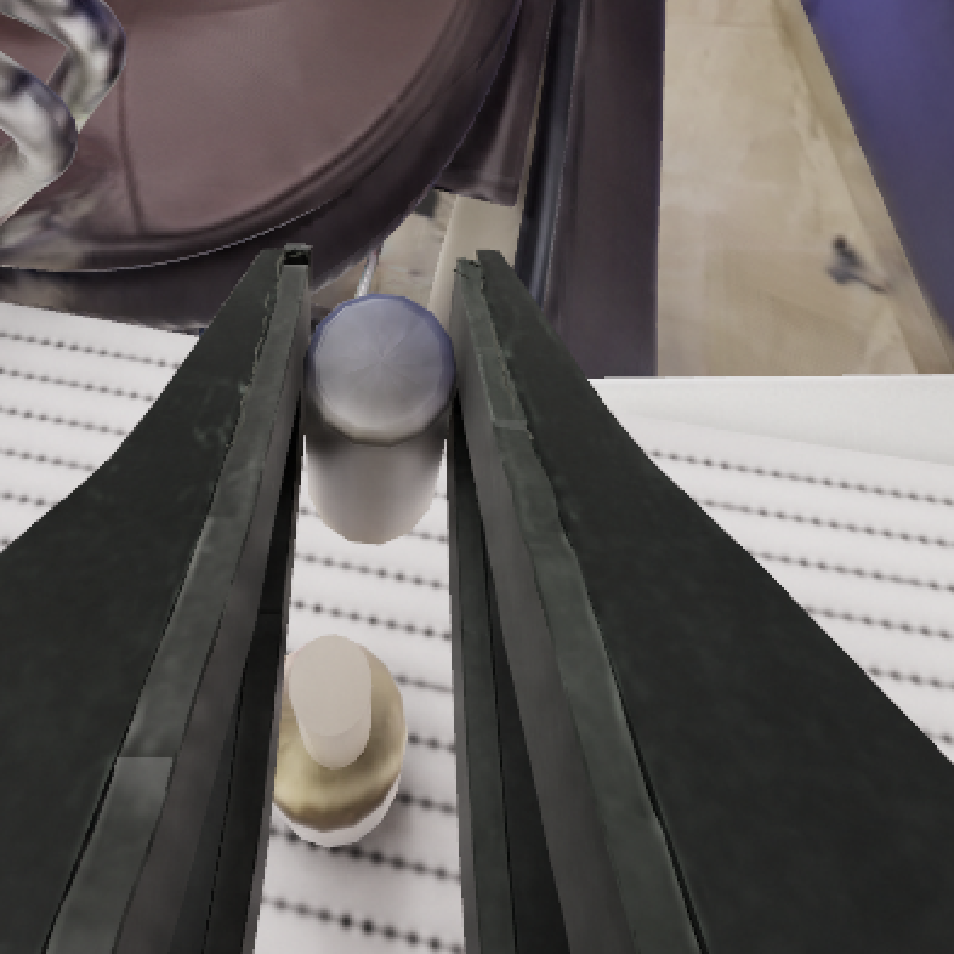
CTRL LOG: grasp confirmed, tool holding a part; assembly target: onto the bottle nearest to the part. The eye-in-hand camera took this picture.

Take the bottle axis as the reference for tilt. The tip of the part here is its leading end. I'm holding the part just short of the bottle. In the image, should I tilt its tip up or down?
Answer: Down

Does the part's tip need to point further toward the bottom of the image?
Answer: Yes

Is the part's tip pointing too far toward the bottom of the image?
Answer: No

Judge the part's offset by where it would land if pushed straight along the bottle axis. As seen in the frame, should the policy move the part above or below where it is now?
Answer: Below

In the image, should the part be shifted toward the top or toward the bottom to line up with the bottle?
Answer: Toward the bottom

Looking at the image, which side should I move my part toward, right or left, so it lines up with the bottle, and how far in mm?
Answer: Left, 5.7 mm
